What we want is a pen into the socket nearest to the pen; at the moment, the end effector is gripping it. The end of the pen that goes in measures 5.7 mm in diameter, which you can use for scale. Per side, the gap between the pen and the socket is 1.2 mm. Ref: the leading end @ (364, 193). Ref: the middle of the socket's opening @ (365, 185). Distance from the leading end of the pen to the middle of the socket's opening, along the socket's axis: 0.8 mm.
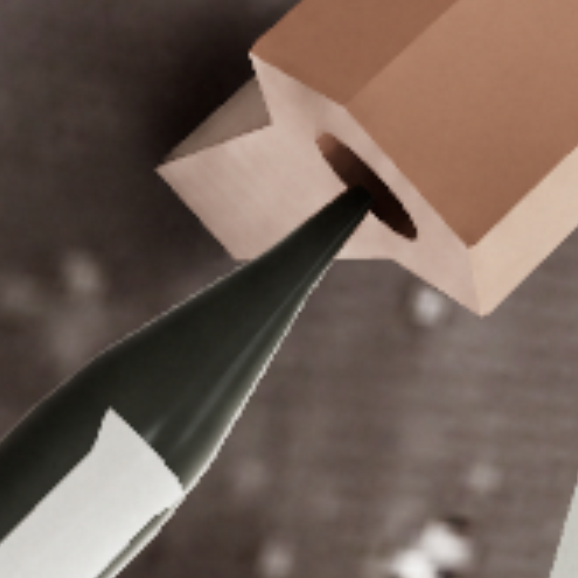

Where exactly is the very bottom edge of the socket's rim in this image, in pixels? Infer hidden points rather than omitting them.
(417, 240)
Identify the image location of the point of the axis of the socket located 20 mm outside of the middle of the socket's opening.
(89, 446)
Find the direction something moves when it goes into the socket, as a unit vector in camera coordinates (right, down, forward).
[0.71, -0.64, 0.29]
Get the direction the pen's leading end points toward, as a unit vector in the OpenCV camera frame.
[0.67, -0.64, 0.37]
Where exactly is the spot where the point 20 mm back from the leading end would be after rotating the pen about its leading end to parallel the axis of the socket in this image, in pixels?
(83, 459)
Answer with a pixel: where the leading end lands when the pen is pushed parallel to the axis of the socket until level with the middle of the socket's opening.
(374, 183)
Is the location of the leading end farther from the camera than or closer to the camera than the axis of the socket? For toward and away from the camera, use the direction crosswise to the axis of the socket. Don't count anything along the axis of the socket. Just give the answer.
closer
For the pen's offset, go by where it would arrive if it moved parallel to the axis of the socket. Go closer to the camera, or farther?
Farther.
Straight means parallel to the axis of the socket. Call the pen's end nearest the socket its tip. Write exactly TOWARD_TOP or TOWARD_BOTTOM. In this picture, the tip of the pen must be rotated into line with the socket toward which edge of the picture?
TOWARD_BOTTOM
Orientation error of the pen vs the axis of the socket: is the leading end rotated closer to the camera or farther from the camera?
farther
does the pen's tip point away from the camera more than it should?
yes
